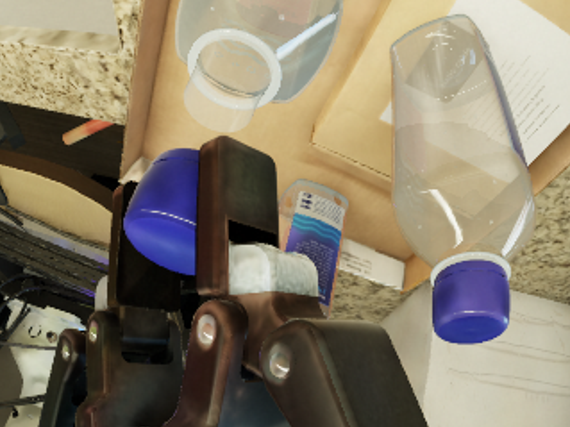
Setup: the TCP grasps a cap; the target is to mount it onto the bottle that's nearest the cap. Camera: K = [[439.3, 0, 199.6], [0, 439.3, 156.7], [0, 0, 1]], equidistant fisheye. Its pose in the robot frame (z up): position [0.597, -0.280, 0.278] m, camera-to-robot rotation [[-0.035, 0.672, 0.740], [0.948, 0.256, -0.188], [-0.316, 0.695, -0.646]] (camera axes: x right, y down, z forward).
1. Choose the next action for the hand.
Move the cap 5 mm left and 7 mm towards the camera. Then slide it straight on.
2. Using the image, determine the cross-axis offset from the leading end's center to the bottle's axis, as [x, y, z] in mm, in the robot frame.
[-7.9, -3.3, 0.0]
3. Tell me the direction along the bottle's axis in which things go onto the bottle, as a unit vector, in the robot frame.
[0.00, 0.00, -1.00]
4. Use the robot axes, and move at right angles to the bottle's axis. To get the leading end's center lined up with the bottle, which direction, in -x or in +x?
-x
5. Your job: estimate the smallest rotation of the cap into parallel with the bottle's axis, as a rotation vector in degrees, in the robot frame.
[-1, 0, 0]
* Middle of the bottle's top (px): (218, 104)
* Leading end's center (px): (200, 184)
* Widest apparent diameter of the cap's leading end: 106 px
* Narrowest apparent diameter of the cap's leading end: 64 px
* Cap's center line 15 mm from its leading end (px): (182, 226)
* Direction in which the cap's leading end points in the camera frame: [0.32, -0.70, 0.64]
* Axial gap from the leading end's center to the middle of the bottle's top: 26 mm
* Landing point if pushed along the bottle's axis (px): (226, 125)
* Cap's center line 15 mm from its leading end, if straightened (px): (182, 226)
